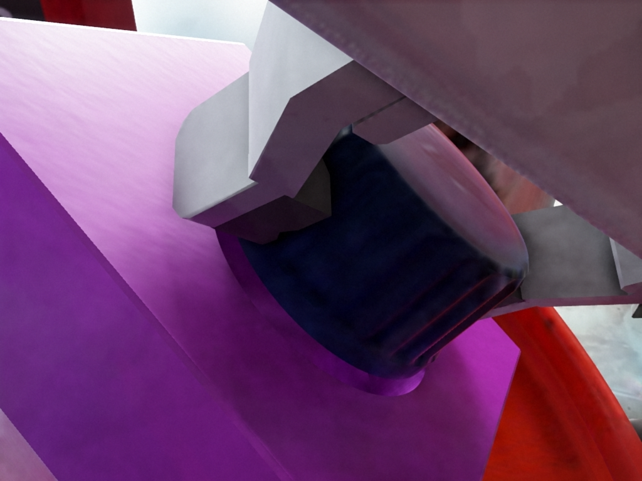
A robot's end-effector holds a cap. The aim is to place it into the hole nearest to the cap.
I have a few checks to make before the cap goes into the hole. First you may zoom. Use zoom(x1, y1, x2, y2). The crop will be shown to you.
zoom(160, 60, 560, 460)
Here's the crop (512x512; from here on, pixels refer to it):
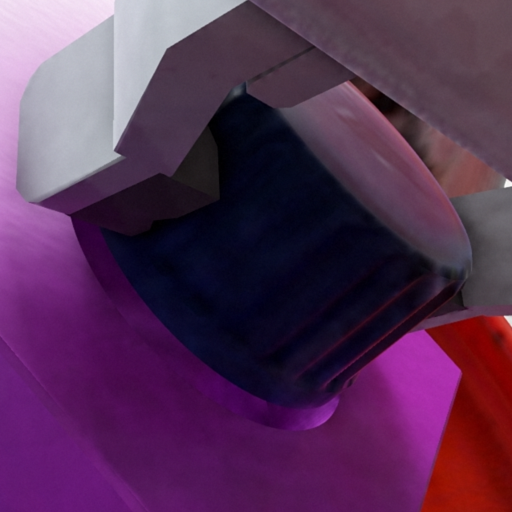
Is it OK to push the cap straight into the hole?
Yes. It's lined up and straight, so guide it straight in.
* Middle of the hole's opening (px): (214, 274)
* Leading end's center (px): (224, 261)
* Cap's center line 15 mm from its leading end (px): (298, 194)
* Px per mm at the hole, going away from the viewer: 3.1
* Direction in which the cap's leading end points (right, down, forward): [-0.66, 0.62, 0.41]
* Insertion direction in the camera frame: [-0.65, 0.63, 0.42]
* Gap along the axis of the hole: 0.24 cm
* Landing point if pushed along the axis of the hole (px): (213, 272)
